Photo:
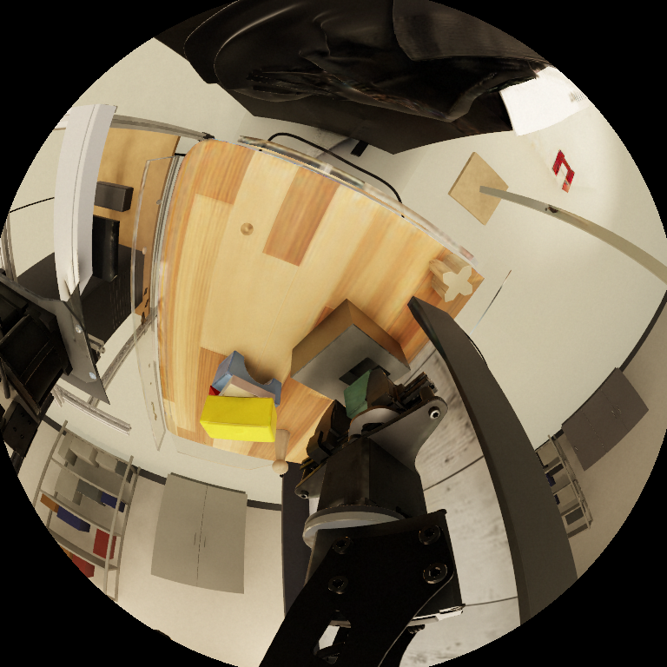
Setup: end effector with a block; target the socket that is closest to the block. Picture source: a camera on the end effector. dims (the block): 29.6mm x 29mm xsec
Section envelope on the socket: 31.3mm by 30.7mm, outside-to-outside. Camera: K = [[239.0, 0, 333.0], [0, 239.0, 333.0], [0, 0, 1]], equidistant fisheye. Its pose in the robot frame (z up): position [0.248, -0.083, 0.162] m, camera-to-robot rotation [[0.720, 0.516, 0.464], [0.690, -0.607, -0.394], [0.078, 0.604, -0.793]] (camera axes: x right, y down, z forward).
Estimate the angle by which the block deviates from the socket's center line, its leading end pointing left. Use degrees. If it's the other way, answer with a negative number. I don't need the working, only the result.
1.8

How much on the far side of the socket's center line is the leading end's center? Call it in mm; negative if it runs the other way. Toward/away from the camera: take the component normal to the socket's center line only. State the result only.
8

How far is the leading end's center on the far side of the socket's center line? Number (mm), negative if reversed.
8

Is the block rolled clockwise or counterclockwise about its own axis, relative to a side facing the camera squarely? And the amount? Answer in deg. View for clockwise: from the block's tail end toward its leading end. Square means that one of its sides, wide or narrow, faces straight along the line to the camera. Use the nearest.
29.0° counterclockwise

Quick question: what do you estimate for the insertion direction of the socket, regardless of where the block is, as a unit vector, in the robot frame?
[0.00, 0.00, -1.00]

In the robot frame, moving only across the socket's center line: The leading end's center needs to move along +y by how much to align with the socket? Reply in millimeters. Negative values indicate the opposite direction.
5

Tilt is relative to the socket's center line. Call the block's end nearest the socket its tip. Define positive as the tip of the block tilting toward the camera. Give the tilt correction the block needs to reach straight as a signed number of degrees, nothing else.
11.7

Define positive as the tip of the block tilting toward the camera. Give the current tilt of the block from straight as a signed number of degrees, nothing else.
-11.7

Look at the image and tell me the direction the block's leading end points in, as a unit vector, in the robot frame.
[0.15, -0.13, -0.98]
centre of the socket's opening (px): [365, 376]
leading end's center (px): [367, 388]
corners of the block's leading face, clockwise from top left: [342, 390], [369, 367], [392, 386], [365, 407]
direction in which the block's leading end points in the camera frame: [-0.06, -0.43, 0.90]
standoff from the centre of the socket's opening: 6 mm
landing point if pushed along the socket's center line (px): [366, 383]
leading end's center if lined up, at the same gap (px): [366, 382]
